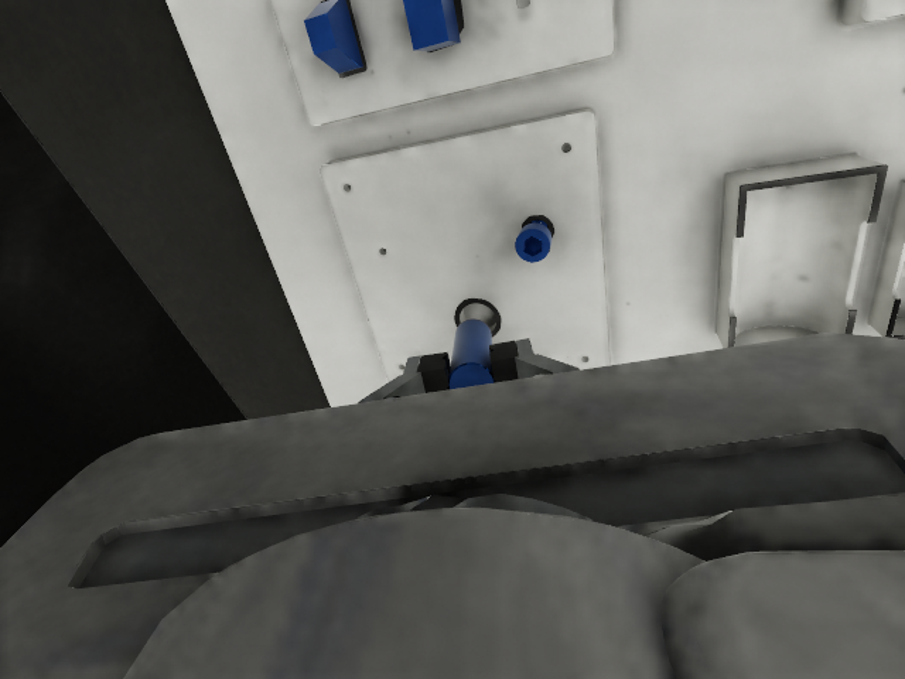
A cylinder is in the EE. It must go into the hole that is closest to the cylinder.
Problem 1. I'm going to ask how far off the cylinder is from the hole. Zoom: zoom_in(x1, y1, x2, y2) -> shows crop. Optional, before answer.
zoom_in(390, 280, 550, 440)
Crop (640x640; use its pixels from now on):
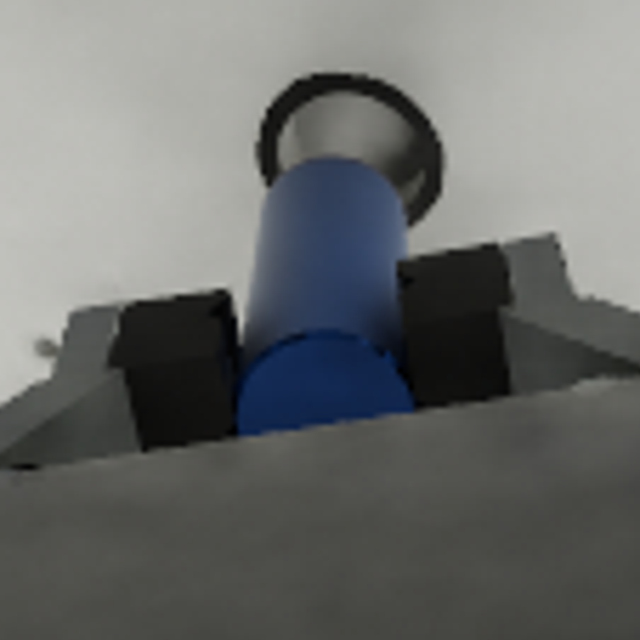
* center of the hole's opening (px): (350, 160)
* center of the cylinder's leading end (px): (332, 223)
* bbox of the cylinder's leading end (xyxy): [259, 153, 405, 291]
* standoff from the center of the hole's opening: 10.6 mm
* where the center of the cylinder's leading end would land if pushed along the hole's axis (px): (351, 178)
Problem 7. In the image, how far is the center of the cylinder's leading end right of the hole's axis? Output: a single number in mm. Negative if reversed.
0.9
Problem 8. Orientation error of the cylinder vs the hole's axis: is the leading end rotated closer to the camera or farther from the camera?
farther
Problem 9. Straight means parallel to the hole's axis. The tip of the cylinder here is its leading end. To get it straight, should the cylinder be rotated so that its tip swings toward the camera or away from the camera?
Toward the camera
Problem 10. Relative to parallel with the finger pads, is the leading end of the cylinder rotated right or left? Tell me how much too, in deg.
1 deg right
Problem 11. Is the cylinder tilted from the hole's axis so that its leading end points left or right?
left
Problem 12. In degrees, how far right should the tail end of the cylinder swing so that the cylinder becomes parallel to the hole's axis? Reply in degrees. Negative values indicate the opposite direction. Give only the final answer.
-7
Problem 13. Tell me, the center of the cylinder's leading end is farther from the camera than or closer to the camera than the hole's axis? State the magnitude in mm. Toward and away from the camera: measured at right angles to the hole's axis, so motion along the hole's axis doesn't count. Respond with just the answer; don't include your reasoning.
2.1 mm farther
